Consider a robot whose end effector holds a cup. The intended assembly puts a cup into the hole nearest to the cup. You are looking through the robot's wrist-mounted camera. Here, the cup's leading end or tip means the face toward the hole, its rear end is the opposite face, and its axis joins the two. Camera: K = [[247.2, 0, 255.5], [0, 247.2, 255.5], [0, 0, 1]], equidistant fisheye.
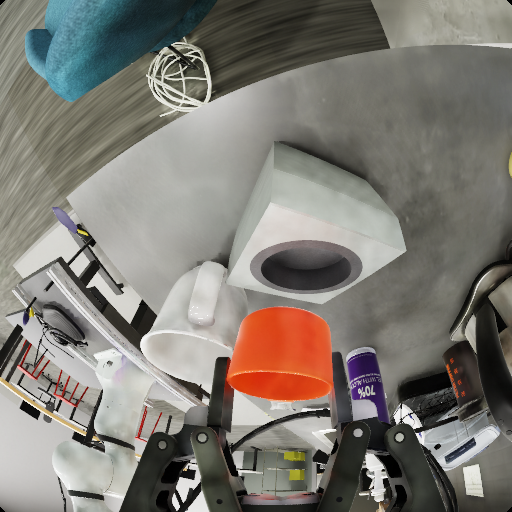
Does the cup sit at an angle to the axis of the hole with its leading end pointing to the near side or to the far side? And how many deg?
16° to the far side
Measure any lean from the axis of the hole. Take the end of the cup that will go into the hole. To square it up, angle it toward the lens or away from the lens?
Toward the lens
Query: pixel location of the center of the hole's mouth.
x=306, y=272
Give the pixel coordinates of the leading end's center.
x=285, y=329
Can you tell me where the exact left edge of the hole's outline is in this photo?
x=261, y=271
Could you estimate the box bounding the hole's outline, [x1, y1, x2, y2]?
[261, 247, 351, 290]
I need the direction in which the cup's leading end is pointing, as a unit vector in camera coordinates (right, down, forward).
[0.14, -0.69, 0.71]
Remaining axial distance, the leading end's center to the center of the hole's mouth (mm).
36 mm
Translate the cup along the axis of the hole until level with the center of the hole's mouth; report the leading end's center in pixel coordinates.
x=288, y=273
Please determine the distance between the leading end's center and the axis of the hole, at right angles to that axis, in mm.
11
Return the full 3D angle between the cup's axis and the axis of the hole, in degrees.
16
